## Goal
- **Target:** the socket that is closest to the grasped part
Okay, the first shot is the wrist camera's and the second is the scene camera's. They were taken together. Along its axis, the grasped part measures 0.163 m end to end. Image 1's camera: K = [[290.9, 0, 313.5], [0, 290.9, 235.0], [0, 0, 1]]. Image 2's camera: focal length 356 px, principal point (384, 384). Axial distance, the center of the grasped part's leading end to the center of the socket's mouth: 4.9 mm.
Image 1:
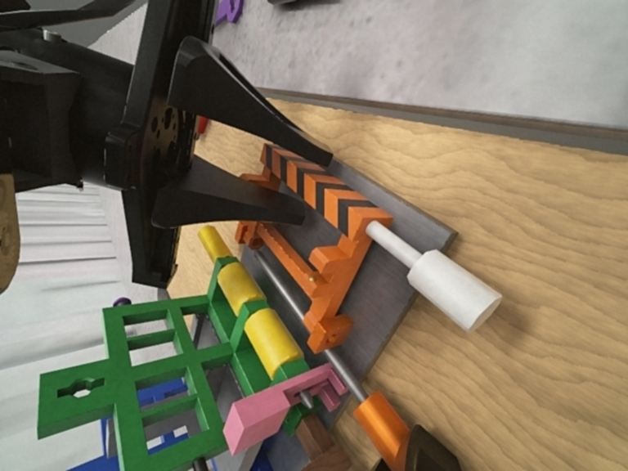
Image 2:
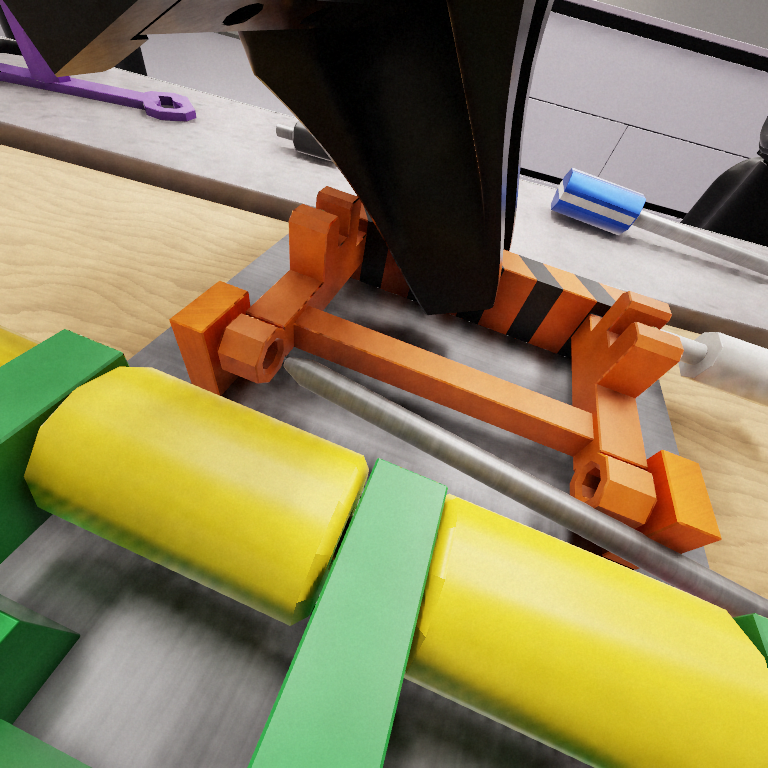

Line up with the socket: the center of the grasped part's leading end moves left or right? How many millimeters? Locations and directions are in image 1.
Right, 4.4 mm
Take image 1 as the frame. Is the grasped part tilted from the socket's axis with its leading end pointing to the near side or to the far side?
Near side
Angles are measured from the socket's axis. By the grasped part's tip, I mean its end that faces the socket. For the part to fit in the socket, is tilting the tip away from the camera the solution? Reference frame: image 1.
Yes
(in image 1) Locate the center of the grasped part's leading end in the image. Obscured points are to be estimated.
(254, 250)
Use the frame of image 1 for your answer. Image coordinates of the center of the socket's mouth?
(257, 242)
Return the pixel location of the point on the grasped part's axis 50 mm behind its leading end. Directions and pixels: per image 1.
(293, 302)
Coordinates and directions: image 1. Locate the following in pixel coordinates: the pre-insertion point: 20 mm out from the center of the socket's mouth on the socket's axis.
(270, 259)
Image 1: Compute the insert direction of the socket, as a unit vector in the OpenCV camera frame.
[-0.55, -0.54, 0.63]
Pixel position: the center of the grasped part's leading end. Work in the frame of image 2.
(286, 361)
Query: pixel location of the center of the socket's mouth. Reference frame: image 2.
(273, 356)
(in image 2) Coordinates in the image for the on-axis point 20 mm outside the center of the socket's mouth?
(355, 389)
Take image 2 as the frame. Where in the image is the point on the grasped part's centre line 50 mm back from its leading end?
(502, 476)
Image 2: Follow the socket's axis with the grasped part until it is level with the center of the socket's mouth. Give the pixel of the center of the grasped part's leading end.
(265, 353)
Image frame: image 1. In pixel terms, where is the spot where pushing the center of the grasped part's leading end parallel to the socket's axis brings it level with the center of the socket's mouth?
(252, 246)
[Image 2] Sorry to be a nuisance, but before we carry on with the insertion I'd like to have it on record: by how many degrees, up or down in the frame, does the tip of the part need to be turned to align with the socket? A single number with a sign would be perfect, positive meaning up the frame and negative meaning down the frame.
-6°
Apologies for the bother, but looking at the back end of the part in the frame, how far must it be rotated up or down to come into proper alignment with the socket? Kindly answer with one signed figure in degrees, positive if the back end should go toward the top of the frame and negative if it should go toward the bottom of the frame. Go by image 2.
+6°
